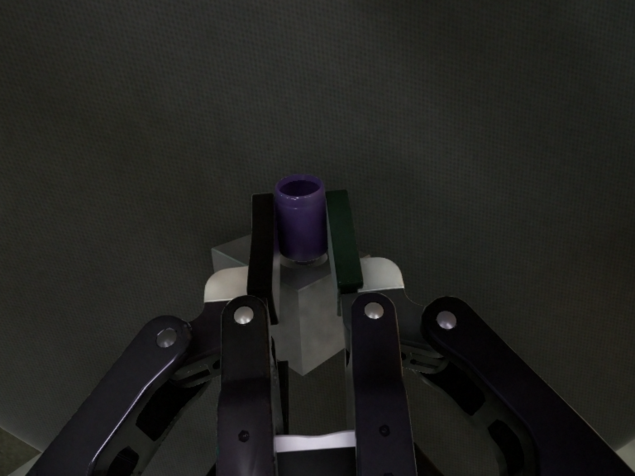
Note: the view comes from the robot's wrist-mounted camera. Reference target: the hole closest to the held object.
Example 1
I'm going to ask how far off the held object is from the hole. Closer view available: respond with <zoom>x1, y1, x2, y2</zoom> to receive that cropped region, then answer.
<zoom>190, 160, 350, 320</zoom>
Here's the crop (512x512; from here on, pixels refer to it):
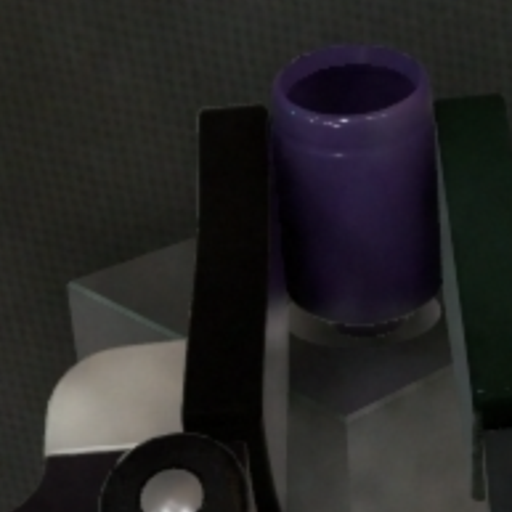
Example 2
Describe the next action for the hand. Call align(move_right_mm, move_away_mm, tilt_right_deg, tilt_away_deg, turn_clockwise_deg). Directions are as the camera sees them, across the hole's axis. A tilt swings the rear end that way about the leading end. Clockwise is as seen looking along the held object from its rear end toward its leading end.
align(-0.7, 7.5, 1, 14, 0)
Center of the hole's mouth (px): [361, 312]
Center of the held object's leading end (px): [367, 312]
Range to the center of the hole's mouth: 16.3 cm
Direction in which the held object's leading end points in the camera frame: [0.04, 0.80, 0.59]
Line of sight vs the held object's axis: 51.1°
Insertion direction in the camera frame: [0.03, 0.92, 0.38]
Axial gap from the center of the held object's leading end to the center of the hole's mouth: 3.5 mm
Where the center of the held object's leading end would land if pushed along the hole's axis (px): [368, 340]
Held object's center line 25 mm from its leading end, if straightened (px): [357, 96]
